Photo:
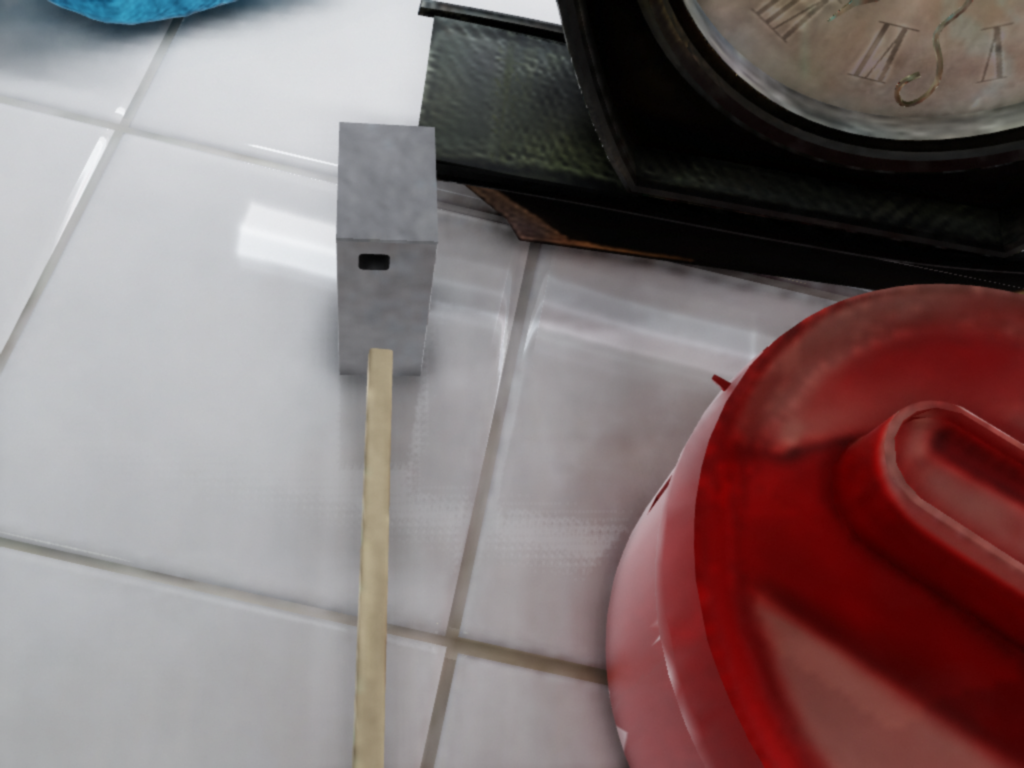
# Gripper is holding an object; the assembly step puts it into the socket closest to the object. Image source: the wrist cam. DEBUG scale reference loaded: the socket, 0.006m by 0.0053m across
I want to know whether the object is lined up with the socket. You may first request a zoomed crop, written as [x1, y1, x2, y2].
[140, 210, 500, 570]
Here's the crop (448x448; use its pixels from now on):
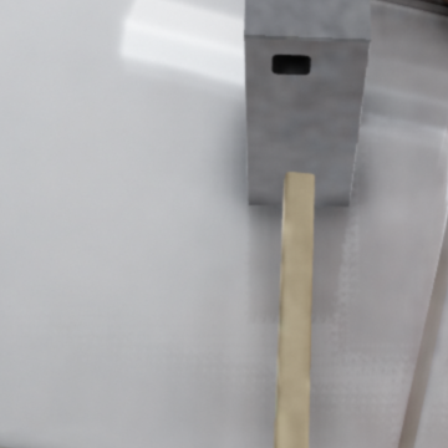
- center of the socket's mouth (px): (291,64)
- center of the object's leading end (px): (299,179)
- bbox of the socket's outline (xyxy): [271, 54, 311, 75]
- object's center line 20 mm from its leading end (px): (295,297)
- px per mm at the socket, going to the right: 6.5
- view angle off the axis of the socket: 55°
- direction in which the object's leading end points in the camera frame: [-0.04, -0.87, 0.49]
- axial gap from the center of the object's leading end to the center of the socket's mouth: 17.9 mm
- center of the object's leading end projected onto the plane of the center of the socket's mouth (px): (299,81)
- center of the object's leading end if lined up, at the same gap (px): (290,164)
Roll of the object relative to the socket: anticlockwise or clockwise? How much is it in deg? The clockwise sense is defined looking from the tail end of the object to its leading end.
5° clockwise
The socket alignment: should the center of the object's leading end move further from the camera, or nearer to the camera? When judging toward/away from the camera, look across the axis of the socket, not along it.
nearer
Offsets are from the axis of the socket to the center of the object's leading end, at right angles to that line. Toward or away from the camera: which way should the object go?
Toward the camera
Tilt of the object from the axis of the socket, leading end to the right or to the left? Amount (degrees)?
1° right
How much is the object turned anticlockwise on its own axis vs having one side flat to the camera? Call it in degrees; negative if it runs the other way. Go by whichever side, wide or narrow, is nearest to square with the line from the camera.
-6
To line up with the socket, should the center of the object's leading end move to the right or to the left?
left
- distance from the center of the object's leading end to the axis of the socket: 4.6 mm
